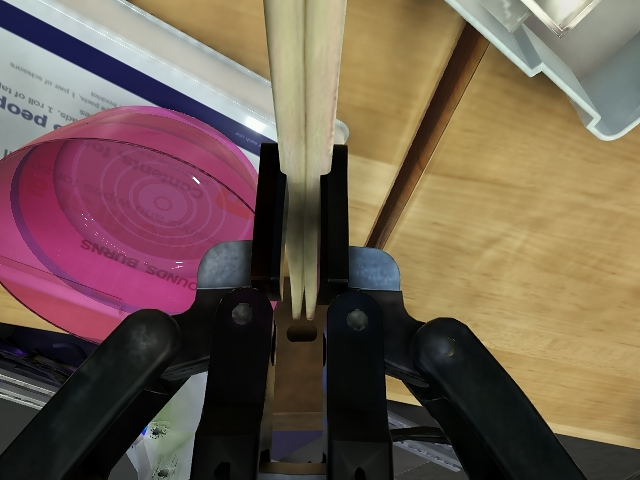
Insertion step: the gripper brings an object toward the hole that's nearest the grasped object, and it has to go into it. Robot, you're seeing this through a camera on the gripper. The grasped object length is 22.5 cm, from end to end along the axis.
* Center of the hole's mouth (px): (301, 333)
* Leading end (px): (303, 317)
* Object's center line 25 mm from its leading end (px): (303, 302)
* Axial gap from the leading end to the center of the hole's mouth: 1.6 mm
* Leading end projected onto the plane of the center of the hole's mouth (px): (303, 318)
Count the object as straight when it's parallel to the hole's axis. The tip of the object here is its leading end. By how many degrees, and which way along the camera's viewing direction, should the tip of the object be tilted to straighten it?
10° toward the camera
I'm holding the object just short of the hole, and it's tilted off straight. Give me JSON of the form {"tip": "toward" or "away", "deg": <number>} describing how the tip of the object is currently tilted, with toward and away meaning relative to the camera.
{"tip": "away", "deg": 10}
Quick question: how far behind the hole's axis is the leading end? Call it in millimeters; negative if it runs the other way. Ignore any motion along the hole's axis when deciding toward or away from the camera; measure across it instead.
7.5
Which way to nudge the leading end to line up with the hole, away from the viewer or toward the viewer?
Toward
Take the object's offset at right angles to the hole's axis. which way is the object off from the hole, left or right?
right
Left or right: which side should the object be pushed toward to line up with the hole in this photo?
left
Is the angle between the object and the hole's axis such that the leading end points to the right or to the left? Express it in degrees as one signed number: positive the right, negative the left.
-3
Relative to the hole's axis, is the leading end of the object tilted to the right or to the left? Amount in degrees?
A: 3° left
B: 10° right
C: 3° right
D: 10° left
A
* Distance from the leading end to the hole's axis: 7.8 mm
